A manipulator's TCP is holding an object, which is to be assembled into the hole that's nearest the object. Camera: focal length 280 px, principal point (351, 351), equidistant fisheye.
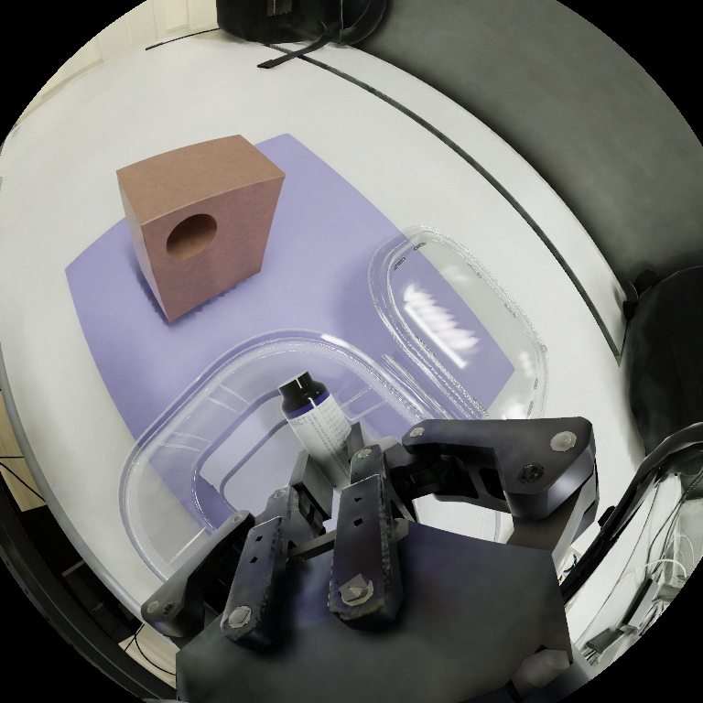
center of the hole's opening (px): (192, 237)
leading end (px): (292, 379)
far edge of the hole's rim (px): (201, 251)
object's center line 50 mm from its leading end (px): (346, 465)
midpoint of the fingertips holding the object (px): (339, 451)
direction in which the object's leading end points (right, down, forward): [-0.48, -0.87, -0.10]
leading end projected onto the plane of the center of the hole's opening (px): (202, 259)
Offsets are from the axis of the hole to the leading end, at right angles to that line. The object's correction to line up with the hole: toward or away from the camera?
Toward
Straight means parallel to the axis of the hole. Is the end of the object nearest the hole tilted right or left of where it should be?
right
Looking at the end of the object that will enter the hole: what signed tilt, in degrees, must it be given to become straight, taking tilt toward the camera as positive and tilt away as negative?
-10°
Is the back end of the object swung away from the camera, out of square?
Yes
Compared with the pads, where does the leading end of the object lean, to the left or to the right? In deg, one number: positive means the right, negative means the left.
+1
